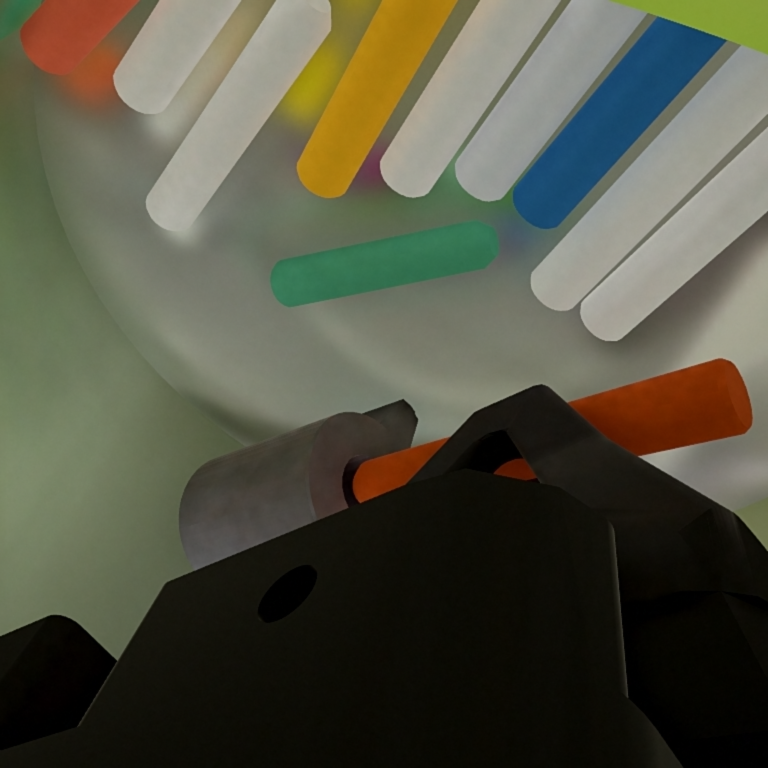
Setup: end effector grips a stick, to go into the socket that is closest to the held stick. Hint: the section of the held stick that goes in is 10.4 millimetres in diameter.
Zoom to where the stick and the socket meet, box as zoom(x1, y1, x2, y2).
zoom(290, 430, 440, 580)
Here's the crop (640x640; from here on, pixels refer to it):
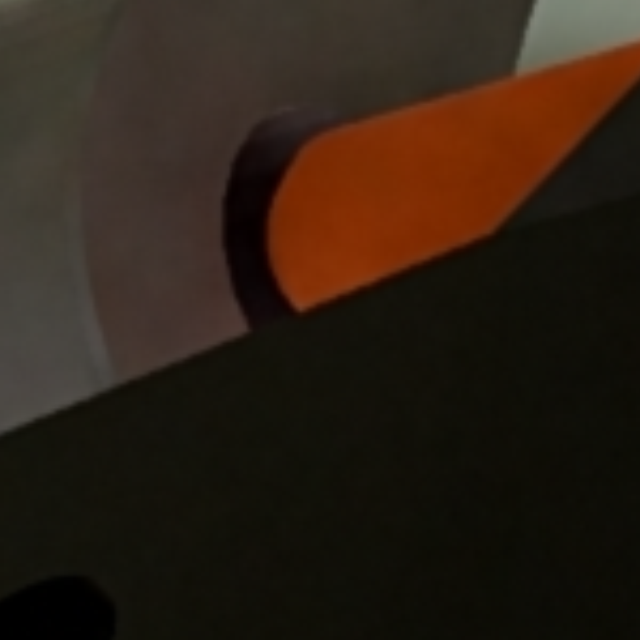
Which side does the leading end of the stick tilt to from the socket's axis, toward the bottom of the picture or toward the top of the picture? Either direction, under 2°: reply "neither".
neither
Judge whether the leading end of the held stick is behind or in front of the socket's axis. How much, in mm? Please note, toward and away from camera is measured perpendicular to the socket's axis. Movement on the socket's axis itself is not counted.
in front, 2.2 mm
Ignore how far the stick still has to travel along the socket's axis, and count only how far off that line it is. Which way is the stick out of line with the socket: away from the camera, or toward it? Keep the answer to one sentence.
It is out of line toward the camera.
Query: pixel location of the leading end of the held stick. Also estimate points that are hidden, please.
[317, 248]
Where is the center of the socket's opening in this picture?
[328, 252]
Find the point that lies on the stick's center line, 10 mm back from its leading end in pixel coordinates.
[480, 207]
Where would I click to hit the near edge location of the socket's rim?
[229, 280]
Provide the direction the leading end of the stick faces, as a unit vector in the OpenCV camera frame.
[-0.74, 0.27, 0.61]
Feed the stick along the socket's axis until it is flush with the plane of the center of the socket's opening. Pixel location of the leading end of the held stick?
[296, 253]
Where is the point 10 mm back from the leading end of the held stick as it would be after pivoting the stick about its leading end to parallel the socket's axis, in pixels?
[481, 203]
